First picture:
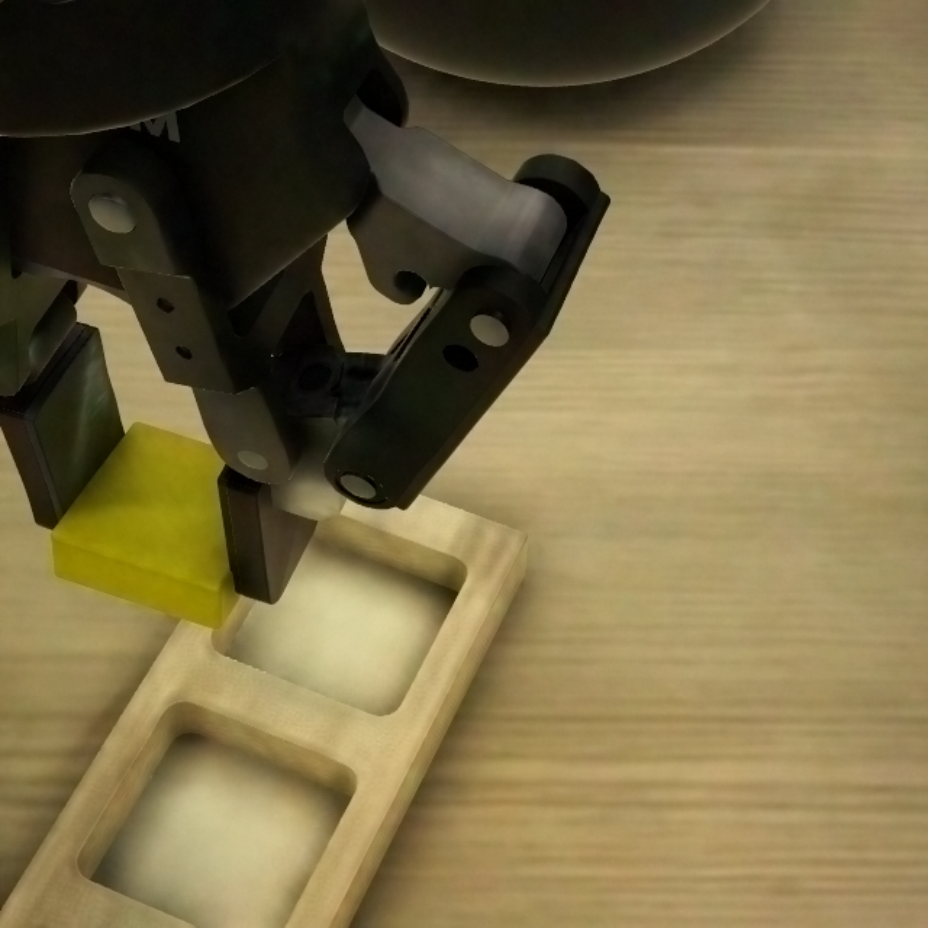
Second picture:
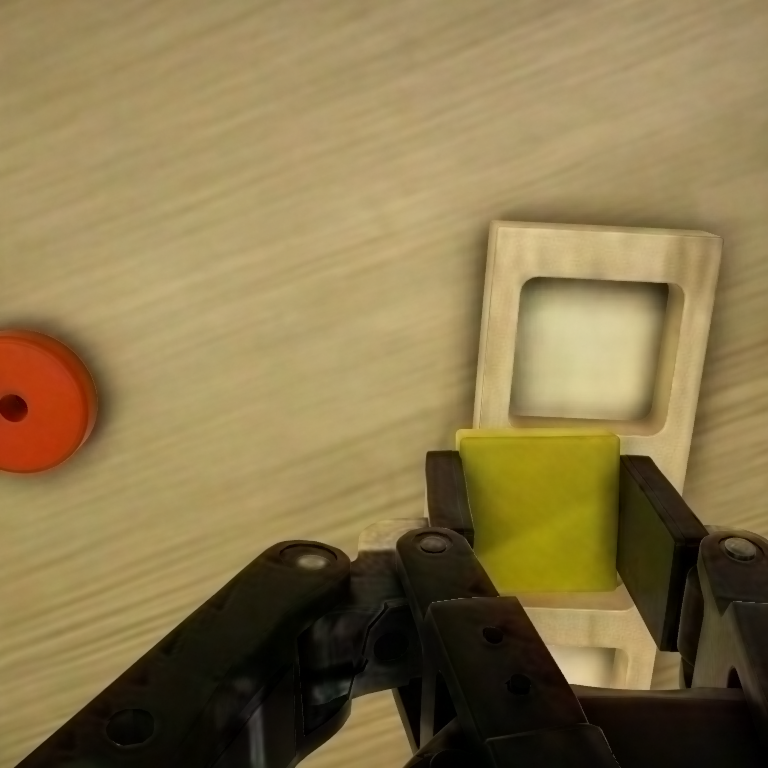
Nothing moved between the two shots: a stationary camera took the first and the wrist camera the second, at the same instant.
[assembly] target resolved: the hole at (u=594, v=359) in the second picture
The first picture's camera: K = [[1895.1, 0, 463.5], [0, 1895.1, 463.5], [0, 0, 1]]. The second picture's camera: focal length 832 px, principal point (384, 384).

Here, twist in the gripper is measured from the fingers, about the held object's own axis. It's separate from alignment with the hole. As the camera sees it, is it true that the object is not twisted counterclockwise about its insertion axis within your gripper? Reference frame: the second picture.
No
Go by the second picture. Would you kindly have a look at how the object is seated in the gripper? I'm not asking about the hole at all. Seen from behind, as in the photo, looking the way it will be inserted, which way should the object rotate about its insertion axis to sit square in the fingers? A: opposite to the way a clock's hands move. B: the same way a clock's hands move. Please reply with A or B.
B
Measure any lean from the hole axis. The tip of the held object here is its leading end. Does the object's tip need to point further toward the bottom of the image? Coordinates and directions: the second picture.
No
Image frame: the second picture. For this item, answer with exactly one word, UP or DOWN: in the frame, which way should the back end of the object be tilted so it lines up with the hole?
DOWN
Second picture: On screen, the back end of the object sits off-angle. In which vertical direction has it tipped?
Up
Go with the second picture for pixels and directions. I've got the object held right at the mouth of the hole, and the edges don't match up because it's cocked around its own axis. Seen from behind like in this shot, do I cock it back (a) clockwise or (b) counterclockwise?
a
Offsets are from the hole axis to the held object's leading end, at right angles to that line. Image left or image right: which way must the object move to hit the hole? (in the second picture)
Image right
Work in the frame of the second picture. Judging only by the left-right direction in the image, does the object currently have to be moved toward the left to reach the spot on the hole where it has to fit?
No
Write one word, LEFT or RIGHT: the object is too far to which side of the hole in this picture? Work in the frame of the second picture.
LEFT
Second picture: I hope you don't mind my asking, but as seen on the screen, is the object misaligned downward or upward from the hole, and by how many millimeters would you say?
Downward, 20.9 mm
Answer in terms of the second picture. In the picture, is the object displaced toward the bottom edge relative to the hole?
Yes
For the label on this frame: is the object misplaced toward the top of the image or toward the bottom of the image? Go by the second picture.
Bottom
